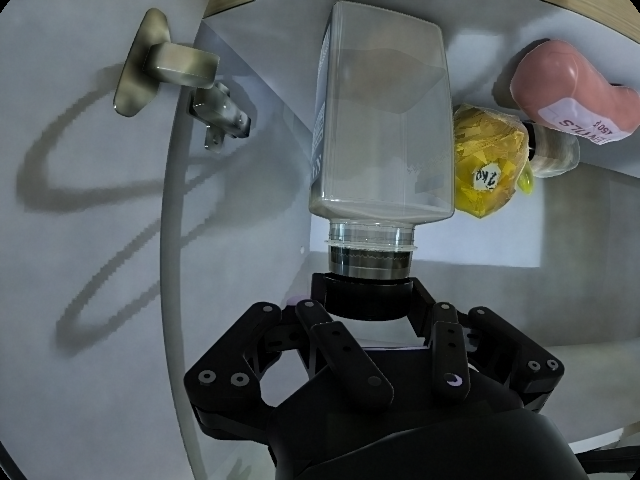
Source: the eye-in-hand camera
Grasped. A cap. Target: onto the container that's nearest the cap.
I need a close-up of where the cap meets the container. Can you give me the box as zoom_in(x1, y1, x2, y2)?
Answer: zoom_in(280, 210, 420, 350)
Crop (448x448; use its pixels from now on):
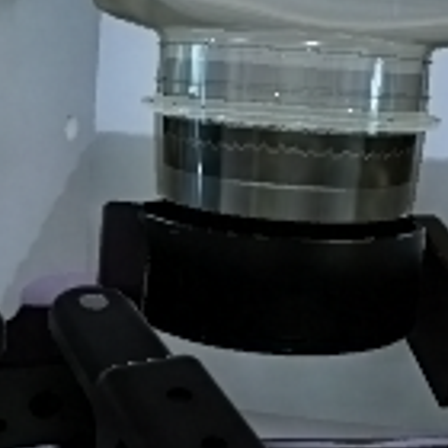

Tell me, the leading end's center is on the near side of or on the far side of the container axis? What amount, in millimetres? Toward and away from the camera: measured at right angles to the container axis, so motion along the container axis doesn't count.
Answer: Unclear from this view: probably between 3.0 mm to the near side and 15.0 mm to the far side. A closer look or another angle would help.

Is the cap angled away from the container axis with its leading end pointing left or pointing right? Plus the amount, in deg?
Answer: 0°

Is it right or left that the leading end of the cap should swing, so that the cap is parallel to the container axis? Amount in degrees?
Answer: 0°

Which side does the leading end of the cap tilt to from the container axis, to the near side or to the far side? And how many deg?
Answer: 1° to the far side

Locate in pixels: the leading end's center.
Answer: [280, 215]

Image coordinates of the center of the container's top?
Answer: [284, 198]

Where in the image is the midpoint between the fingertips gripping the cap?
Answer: [269, 249]

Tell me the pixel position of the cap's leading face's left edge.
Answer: [137, 203]

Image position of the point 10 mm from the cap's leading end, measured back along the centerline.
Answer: [276, 267]

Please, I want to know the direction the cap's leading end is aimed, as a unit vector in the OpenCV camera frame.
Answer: [0.06, -1.00, -0.01]

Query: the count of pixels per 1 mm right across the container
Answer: 5.3

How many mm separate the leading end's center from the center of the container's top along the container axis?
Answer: 3.1 mm

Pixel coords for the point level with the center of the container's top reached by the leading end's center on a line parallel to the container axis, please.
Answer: [282, 199]

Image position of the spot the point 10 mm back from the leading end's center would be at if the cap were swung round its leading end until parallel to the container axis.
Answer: [276, 266]
